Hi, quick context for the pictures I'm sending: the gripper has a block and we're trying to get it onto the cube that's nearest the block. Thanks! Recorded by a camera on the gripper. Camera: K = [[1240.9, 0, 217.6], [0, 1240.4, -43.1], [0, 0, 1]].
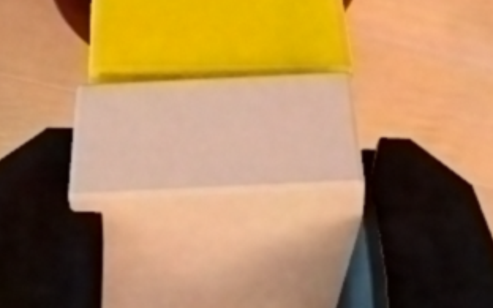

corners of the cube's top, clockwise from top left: (86, 72), (358, 71), (328, 226), (92, 229)
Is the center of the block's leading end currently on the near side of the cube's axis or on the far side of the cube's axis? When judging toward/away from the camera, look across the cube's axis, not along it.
near side
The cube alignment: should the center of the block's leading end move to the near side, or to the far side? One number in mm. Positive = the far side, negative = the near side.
2
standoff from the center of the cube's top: 2 mm
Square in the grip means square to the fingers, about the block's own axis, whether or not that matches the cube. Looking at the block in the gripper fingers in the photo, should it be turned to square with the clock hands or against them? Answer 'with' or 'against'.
with
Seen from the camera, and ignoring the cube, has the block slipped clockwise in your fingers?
No
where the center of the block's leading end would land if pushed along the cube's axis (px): (219, 145)
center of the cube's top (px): (217, 155)
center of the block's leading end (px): (219, 158)
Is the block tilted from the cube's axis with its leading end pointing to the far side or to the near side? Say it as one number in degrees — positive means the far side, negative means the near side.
-1
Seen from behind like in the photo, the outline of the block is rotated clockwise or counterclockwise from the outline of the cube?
counterclockwise
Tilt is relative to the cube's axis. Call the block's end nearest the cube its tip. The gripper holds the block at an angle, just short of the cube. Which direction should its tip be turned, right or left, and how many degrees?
Left, 2 degrees
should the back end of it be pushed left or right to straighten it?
right
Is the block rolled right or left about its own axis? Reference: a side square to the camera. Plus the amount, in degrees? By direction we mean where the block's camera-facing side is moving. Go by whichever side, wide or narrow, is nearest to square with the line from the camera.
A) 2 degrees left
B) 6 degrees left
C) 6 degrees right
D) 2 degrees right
A
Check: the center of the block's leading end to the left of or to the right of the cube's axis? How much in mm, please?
0 mm
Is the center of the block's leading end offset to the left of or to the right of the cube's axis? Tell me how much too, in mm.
0 mm
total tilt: 2 degrees
